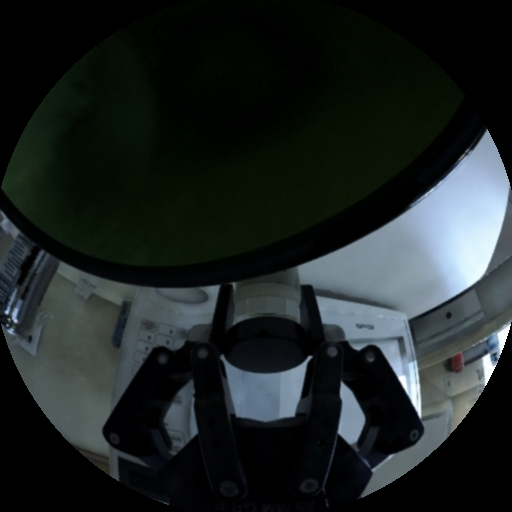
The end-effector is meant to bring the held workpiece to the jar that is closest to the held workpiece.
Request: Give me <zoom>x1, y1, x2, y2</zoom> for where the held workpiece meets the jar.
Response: <zoom>190, 280, 320, 410</zoom>
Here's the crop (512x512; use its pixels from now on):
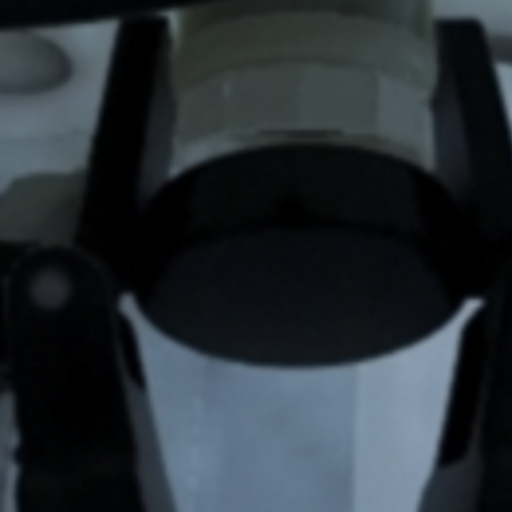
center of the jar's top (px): (303, 170)
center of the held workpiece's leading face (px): (300, 239)
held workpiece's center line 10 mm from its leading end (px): (301, 300)
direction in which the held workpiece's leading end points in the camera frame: [0.02, -0.52, 0.85]
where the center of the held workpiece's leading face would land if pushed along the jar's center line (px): (302, 168)
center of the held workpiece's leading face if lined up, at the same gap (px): (301, 239)
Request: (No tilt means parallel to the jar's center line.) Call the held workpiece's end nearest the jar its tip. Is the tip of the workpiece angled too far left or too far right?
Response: Too far left
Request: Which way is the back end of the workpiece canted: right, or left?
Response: It's canted right.
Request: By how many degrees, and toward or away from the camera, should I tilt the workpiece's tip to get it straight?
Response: 20 degrees, toward the camera.
